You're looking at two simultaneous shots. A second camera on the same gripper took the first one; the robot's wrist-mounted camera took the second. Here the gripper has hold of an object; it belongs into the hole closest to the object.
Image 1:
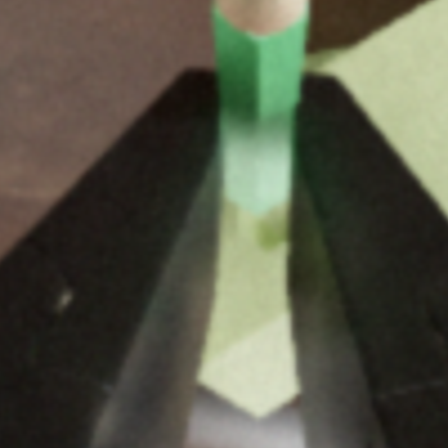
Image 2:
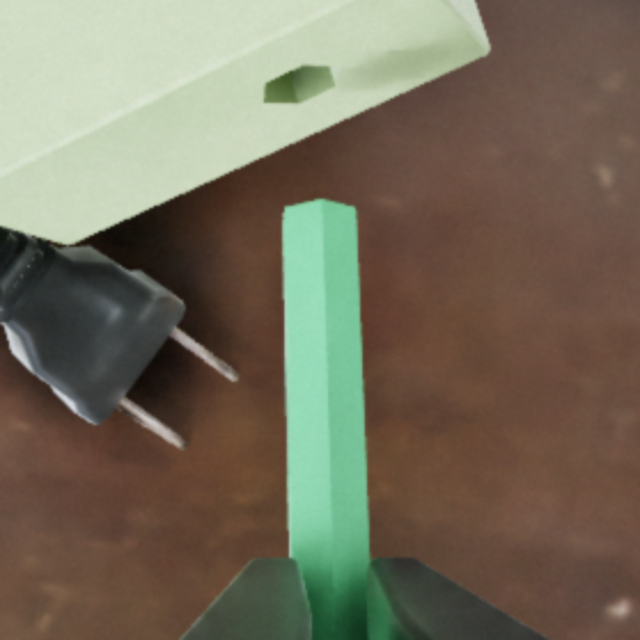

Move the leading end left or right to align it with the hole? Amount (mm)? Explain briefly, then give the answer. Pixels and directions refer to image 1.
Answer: Leading end at (257, 181), hole at (269, 214)
Gap along the axis ≈ 13.7 mm
Pushed straight in, it lands at (285, 211)
Its miss has a component of 15.5 px right
Scale that way ≈ 8.14 px/mm
Offset = 15.5 / 8.14 = 1.9 mm
Answer: 1.9 mm left
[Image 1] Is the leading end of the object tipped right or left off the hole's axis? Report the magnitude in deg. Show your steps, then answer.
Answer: Leading end at (257, 181)
50 mm back along its center line: (259, 74)
If it were straight, that would be at (122, 33)
The difference has a component of 134.1 px right
At about 11.02 px/mm, that's 134.1 / 11.02 = 12.2 mm
Its back end leans asin(12.2 / 50) = 14° that way, so its leading end points left
Answer: 14 deg left
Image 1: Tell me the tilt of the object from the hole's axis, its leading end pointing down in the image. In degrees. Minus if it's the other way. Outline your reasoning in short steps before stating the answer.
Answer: Leading end at (257, 181)
50 mm back along its center line: (259, 74)
If it were straight, that would be at (122, 33)
The difference has a component of 45.8 px down in the image
At about 11.09 px/mm, that's 45.8 / 11.09 = 4.1 mm
Its back end leans asin(4.1 / 50) = 5° that way, so its leading end points up in the image
Answer: -5
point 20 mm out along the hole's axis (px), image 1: (227, 169)
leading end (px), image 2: (318, 214)
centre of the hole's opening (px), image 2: (300, 85)
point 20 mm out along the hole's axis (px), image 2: (355, 269)
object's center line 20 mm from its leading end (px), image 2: (324, 411)
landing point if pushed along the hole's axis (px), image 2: (282, 90)
